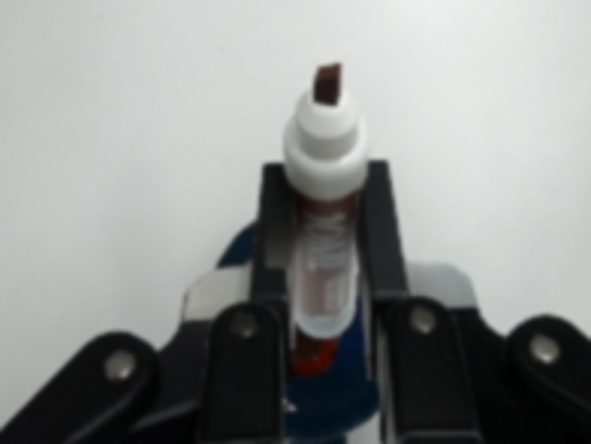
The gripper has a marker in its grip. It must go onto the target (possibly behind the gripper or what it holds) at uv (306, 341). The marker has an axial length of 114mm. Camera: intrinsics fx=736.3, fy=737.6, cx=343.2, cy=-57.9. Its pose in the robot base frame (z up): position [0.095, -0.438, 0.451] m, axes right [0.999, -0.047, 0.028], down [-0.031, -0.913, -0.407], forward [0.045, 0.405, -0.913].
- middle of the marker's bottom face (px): (323, 305)
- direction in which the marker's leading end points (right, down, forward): [-0.03, 0.71, 0.70]

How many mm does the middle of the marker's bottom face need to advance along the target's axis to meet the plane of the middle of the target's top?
Can't tell exactly from nearly end-on: about 0 to 20 mm. A side view would help.
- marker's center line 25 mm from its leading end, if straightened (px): (324, 309)

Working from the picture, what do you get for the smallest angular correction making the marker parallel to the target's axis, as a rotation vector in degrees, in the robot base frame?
[21, -1, 0]

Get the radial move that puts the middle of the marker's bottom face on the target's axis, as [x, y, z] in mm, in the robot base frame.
[-5.3, -9.1, 0.0]

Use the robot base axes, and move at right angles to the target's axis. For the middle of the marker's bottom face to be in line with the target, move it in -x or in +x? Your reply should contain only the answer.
-x

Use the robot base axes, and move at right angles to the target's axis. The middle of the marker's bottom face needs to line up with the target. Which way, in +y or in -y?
-y

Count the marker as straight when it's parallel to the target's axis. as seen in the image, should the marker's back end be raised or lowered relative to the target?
it should be lowered.

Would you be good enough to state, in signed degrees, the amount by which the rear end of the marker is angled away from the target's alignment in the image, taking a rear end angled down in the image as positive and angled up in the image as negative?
-21°

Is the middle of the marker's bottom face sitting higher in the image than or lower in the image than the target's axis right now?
higher
